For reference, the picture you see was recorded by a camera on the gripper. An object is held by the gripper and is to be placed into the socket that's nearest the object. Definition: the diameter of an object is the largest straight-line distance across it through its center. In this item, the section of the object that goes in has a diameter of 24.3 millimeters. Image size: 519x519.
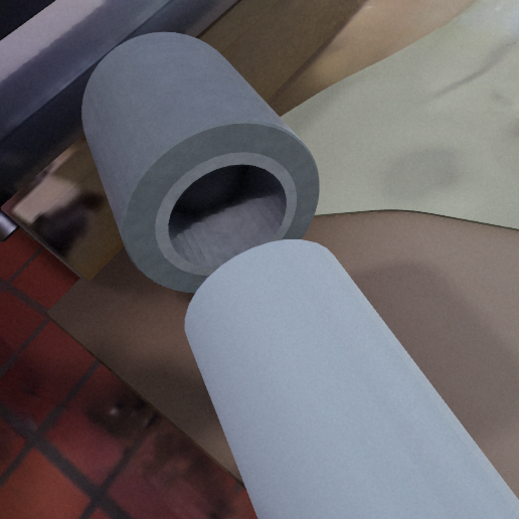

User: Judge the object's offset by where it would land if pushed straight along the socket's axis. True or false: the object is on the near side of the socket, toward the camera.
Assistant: True
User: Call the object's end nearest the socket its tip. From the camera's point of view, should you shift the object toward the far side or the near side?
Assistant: The far side
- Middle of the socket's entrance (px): (230, 220)
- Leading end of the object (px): (264, 302)
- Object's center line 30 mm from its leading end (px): (376, 500)
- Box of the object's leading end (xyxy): [183, 237, 336, 355]
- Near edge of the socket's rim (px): (204, 174)
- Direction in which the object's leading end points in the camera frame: [-0.44, -0.69, 0.57]
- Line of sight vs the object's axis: 55°
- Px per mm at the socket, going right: 4.5
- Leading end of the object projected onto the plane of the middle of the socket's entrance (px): (191, 175)
